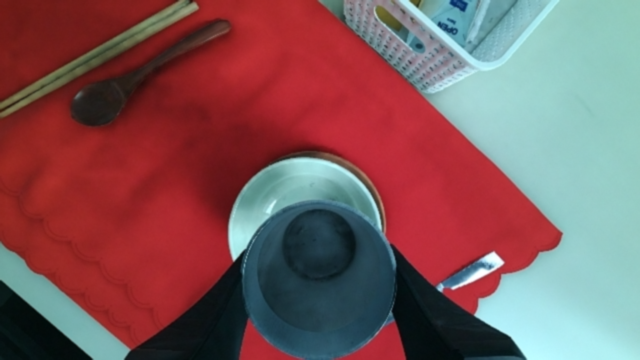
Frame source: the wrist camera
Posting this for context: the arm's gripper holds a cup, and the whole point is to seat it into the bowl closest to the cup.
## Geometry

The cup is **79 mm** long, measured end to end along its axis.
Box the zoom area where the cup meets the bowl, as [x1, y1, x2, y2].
[180, 50, 490, 360]
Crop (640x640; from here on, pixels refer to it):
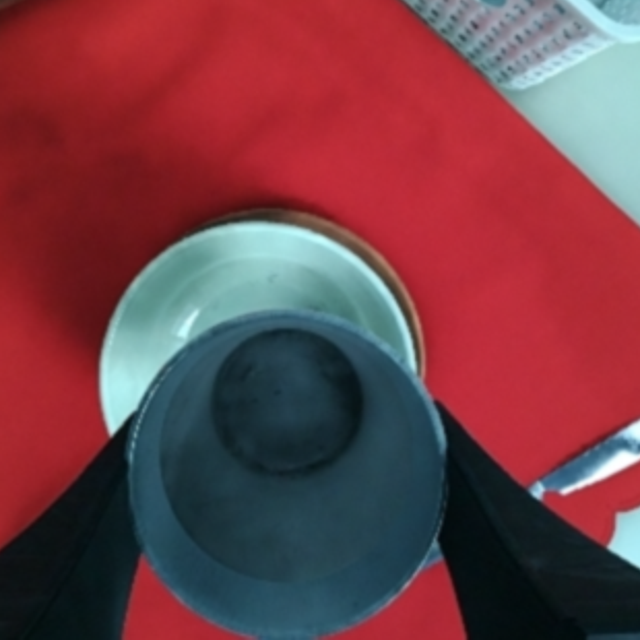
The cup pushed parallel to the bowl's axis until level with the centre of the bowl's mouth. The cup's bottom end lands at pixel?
(287, 397)
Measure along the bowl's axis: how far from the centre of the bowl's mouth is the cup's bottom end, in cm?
Unclear from nearly end-on: probably 0.00 to 1.80 cm. A look from the side would settle it.
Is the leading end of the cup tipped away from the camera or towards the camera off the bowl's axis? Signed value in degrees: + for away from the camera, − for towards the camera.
4
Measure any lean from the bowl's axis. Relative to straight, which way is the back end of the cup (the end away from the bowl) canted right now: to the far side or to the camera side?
Camera side
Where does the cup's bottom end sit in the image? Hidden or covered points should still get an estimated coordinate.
(286, 400)
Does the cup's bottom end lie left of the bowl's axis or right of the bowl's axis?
right
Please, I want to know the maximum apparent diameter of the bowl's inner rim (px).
302
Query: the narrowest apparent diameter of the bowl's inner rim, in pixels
297
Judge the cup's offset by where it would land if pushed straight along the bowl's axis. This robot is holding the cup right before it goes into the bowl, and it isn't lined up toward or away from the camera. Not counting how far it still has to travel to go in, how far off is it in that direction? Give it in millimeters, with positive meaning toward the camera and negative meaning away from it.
-5.3 mm
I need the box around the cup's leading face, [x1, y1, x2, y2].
[214, 327, 359, 474]
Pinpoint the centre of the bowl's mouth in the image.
(258, 381)
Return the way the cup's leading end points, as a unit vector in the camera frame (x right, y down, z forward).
[0.00, 0.05, 1.00]
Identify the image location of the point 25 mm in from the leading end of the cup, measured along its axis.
(287, 416)
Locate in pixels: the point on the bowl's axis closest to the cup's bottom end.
(257, 383)
